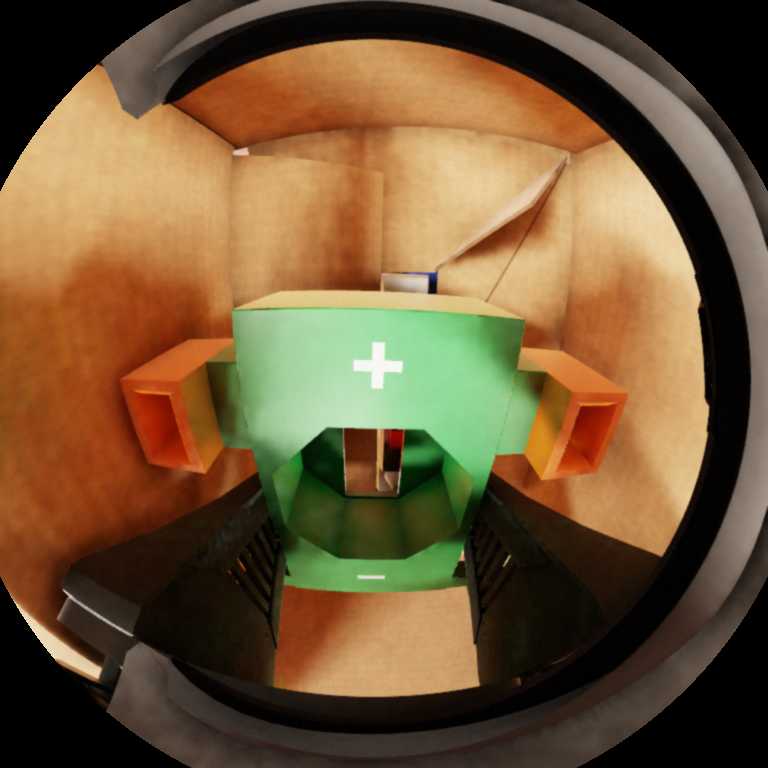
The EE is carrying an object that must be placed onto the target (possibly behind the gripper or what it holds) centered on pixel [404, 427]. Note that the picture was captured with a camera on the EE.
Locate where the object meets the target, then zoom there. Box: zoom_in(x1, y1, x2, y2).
zoom_in(190, 210, 610, 630)
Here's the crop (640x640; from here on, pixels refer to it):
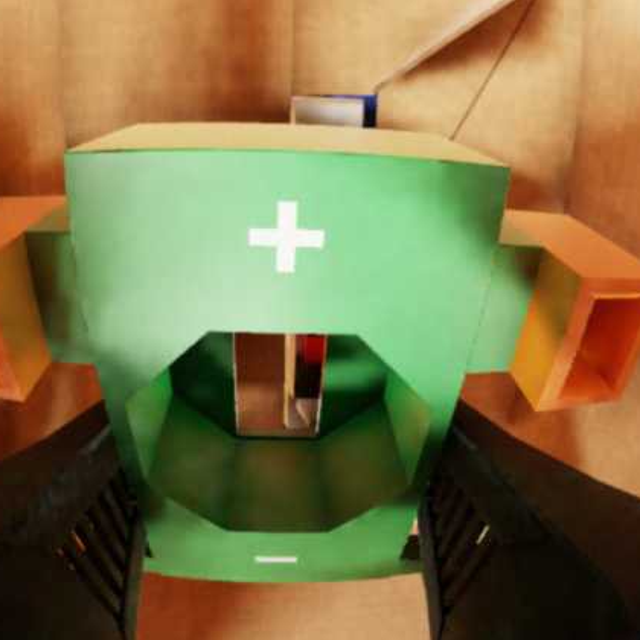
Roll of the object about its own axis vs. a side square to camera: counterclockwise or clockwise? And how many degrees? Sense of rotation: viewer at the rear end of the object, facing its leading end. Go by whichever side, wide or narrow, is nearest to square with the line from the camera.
Clockwise, 1 deg
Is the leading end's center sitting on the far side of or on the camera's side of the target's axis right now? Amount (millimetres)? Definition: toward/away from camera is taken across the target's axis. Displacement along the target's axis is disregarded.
Far side, 2.5 mm
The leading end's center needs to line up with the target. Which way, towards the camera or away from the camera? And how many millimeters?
Towards, 2.5 mm
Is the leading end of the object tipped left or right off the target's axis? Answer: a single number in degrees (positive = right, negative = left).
0
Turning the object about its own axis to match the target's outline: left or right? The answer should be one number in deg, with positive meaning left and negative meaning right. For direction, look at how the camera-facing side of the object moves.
1
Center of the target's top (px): [326, 330]
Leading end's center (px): [279, 351]
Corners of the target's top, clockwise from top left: [296, 244], [367, 246], [350, 400], [290, 400]
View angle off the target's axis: 31 deg
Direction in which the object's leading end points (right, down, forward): [-0.03, -0.40, 0.92]
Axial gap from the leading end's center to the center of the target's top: 3.4 mm
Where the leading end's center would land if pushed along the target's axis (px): [279, 343]
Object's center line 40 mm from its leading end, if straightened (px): [276, 489]
